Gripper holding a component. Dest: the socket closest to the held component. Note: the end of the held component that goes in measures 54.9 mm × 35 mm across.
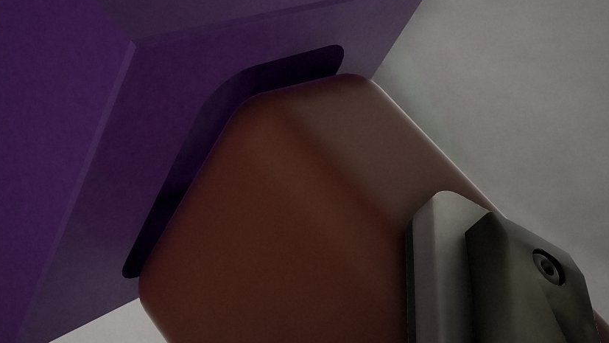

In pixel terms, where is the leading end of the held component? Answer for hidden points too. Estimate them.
[235, 172]
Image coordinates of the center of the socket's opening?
[231, 167]
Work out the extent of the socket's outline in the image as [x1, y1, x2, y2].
[111, 37, 357, 290]
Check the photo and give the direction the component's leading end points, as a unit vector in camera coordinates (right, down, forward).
[-0.61, -0.70, 0.36]
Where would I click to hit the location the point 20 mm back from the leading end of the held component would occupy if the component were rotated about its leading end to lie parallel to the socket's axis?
[306, 254]
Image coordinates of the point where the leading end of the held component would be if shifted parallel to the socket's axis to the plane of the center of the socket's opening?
[227, 164]
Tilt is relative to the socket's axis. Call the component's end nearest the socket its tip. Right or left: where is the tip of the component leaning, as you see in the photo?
right
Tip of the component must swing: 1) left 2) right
1
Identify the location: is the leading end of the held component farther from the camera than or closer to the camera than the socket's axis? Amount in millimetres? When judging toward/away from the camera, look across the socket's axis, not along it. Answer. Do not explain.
2.3 mm closer
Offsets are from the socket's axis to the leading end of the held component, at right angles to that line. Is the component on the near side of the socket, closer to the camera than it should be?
Yes
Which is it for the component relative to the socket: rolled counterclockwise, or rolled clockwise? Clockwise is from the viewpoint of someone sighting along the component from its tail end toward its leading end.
clockwise
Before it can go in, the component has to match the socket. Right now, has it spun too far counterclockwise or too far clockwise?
clockwise
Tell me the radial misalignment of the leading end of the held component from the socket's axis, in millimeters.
2.3
